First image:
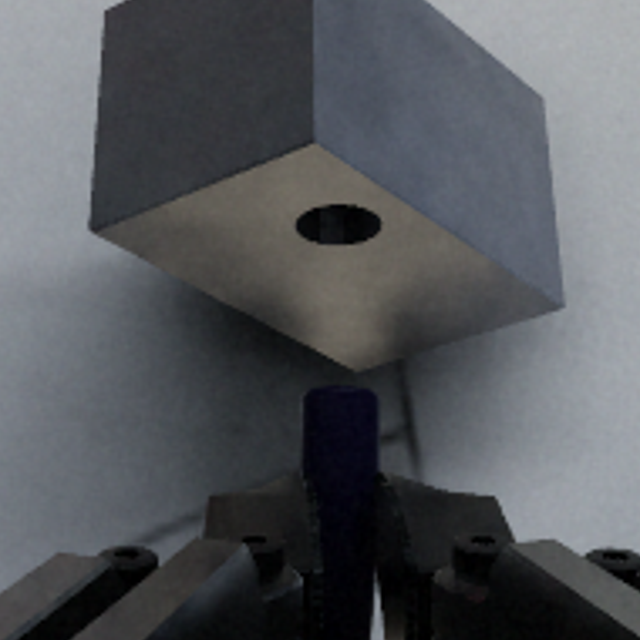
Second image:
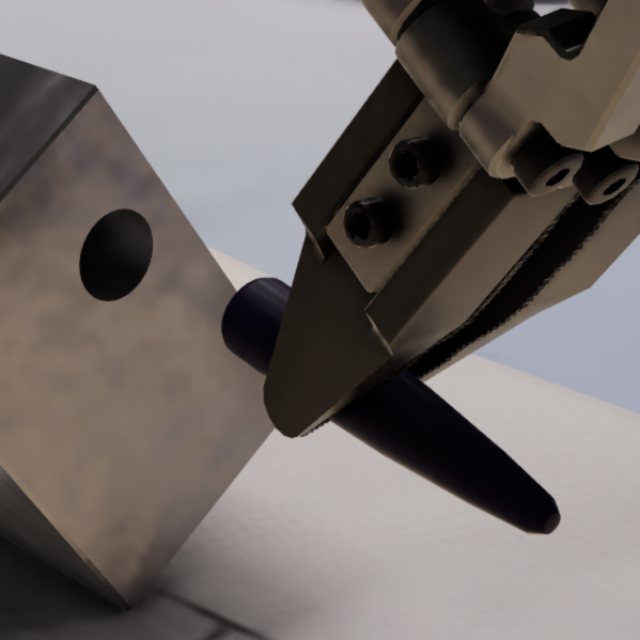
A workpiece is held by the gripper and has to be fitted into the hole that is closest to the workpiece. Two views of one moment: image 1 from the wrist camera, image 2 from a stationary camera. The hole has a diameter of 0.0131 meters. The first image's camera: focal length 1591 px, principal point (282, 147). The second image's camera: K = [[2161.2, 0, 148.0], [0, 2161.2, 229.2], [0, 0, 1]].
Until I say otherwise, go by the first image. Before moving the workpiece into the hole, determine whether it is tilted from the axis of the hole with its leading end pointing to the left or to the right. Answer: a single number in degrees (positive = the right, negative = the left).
2
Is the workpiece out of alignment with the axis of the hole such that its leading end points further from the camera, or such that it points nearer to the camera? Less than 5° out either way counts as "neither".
nearer
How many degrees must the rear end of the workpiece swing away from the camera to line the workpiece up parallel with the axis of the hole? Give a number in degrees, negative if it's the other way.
-10
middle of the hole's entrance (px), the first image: (338, 225)
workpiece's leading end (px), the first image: (340, 393)
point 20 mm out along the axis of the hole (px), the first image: (341, 347)
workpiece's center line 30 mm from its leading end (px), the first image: (338, 612)
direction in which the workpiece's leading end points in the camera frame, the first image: [0.02, -0.93, 0.35]
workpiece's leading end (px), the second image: (251, 312)
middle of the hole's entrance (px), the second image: (116, 255)
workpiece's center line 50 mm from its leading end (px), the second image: (539, 515)
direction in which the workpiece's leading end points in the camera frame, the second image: [-0.61, -0.43, 0.66]
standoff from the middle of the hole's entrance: 27.1 mm
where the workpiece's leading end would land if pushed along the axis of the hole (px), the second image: (115, 256)
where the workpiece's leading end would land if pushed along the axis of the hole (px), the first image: (337, 226)
